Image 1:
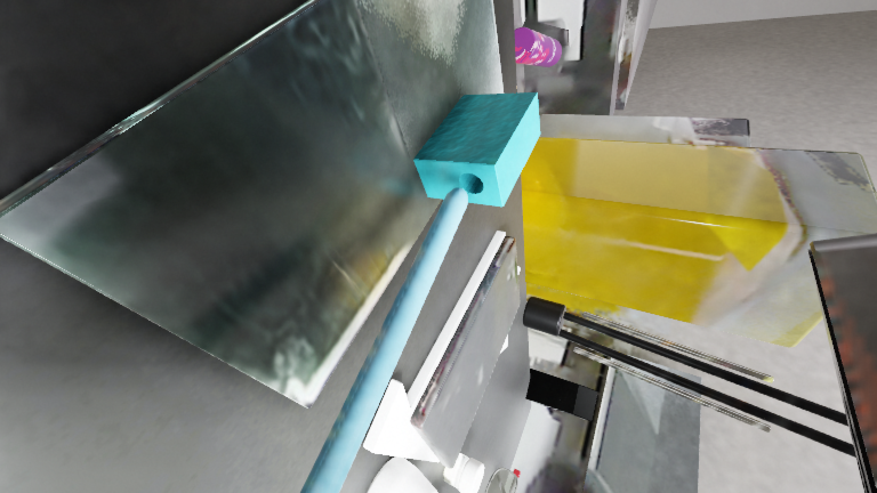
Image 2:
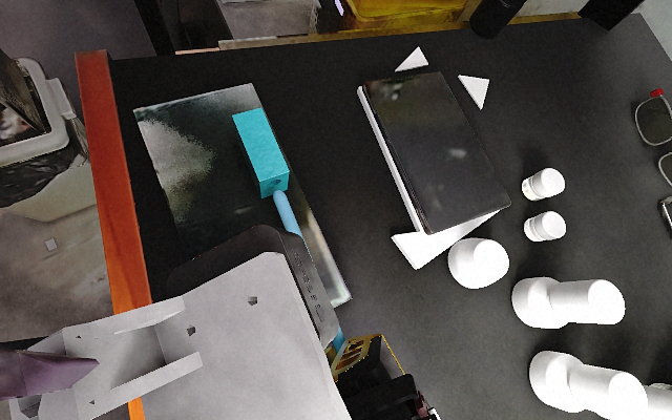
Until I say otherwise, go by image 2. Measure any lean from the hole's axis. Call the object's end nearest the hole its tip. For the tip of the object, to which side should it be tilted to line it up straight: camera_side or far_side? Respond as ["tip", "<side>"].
["tip", "camera_side"]
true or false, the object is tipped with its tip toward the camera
false
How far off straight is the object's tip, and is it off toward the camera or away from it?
7°, away from the camera
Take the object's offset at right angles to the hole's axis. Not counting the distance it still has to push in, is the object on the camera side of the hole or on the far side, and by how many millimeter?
On the far side, 2.3 mm.
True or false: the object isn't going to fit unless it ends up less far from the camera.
True
